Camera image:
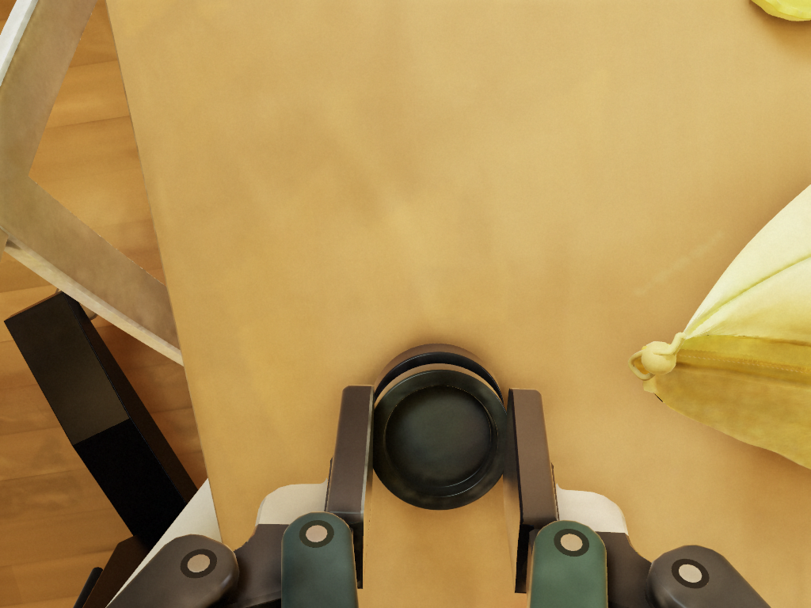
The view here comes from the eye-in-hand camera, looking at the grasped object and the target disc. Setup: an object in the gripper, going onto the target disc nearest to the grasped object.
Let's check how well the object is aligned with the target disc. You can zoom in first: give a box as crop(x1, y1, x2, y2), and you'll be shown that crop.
crop(270, 270, 530, 530)
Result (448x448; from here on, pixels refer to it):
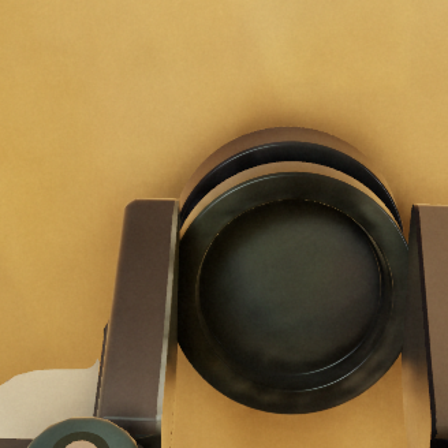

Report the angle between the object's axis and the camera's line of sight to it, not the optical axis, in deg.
16 degrees

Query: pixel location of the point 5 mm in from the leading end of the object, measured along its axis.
(292, 290)

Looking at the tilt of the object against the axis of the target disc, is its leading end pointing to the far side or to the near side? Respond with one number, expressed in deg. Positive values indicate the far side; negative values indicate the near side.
8

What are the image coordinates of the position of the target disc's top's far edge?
(305, 359)

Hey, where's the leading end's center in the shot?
(289, 279)

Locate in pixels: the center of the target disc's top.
(289, 253)

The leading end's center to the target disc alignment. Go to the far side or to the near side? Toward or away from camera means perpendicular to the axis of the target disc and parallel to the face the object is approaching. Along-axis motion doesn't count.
Near side

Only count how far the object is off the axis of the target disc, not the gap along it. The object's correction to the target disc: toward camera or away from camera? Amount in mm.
Toward camera, 1 mm.

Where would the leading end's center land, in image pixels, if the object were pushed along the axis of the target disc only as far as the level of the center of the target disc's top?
(286, 259)

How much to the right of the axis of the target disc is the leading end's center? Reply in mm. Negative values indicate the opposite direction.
0

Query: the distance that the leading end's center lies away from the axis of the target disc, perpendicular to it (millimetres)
1 mm
